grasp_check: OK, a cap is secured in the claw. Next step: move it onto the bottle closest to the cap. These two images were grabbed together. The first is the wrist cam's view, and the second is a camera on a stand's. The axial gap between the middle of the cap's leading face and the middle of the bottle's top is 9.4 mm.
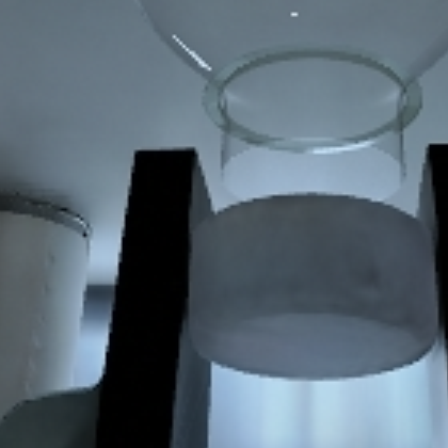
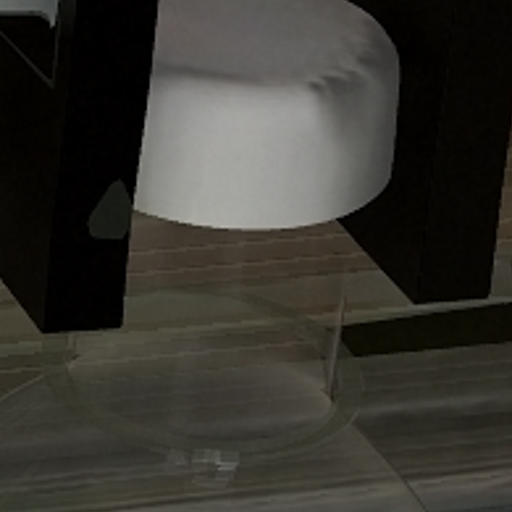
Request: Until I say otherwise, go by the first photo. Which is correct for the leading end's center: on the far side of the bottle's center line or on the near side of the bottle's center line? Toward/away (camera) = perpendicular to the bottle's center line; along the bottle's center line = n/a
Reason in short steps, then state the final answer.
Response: The first photo: leading end at (311, 247), bottle at (312, 179)
The second photo: leading end at (222, 156), bottle at (217, 265)
Let g be the gap along the axis, d the offset away from the first photo's camera, and s the offset to the right in the first photo
s ≈ -0.1 mm
In the first photo it looks 7.8 mm out along the axis: 0.91 g + 0.4 d = 7.8
In the second photo it looks 9.0 mm out along the axis: 0.87 g - 0.46 d + 0.19 s = 9.0
Solving: g = 9.4 mm, d = -1.9 mm
Final answer: Near side

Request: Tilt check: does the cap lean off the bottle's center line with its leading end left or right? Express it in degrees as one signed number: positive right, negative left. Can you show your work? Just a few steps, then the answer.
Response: Leading end at (311, 247)
10 mm back along its center line: (311, 333)
If it were straight, that would be at (311, 335)
The difference has a component of 0.3 px left
At about 9.21 px/mm, that's 0.3 / 9.21 = 0.0 mm
Its rear end leans asin(0.0 / 10) = 0° that way
Final answer: 0

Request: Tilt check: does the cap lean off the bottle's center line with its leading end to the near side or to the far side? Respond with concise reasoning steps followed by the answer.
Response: Leading end at (311, 247)
10 mm back along its center line: (311, 333)
If it were straight, that would be at (311, 335)
The difference has a component of 1.6 px to the near side
At about 2.28 px/mm, that's 1.6 / 2.28 = 0.7 mm
Its rear end leans asin(0.7 / 10) = 4° that way, so its leading end points to the far side
Final answer: Far side
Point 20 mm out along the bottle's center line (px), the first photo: (312, 345)
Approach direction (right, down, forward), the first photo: [0.01, -0.87, 0.49]
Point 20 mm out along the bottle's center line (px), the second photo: (247, 56)
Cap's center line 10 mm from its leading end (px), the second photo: (233, 47)
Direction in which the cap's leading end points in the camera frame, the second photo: [-0.10, 0.87, 0.49]
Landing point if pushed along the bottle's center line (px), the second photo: (208, 253)
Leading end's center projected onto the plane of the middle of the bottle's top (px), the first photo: (311, 172)

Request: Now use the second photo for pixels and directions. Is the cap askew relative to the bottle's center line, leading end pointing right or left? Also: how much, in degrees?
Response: 2 degrees right

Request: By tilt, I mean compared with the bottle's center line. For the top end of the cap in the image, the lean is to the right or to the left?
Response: left
